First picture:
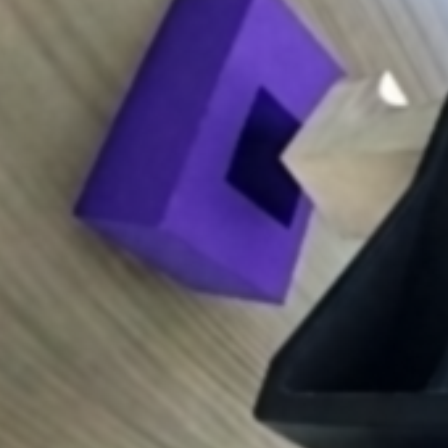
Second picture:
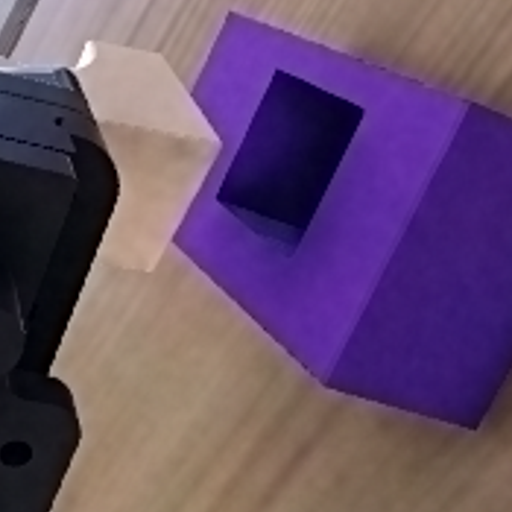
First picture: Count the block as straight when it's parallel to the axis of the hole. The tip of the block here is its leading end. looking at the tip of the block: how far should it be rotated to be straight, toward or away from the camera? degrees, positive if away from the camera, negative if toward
-8°
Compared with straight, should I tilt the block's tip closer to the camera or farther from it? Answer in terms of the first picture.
Closer to the camera.
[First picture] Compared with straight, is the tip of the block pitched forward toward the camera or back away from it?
The tip is pitched back away from the camera.
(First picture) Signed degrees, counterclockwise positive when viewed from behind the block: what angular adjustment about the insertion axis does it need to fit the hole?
+17
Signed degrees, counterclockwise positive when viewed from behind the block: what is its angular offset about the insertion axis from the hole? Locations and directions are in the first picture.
-17
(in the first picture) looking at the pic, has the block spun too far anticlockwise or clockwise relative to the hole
clockwise
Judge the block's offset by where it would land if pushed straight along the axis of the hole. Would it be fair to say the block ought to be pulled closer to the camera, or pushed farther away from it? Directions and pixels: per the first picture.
pushed
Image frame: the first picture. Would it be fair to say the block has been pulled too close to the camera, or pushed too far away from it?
pulled
